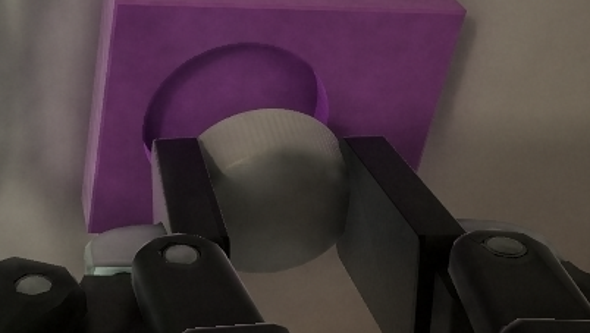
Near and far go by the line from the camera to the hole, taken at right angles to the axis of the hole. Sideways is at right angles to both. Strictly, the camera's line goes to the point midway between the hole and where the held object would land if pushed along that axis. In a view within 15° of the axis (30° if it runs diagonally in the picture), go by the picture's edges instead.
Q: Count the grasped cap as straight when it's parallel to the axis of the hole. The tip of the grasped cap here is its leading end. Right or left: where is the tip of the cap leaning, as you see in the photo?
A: right

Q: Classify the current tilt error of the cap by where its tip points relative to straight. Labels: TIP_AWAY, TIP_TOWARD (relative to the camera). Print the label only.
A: TIP_TOWARD

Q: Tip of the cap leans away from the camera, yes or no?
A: No

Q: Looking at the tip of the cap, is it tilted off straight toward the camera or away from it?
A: Toward

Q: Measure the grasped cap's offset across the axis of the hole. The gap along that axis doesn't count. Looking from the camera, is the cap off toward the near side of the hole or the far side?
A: Far side

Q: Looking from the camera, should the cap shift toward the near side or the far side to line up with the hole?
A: Near side

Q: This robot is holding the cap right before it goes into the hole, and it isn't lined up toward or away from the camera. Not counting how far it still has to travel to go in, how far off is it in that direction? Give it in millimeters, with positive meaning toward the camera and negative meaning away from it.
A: -2.0 mm
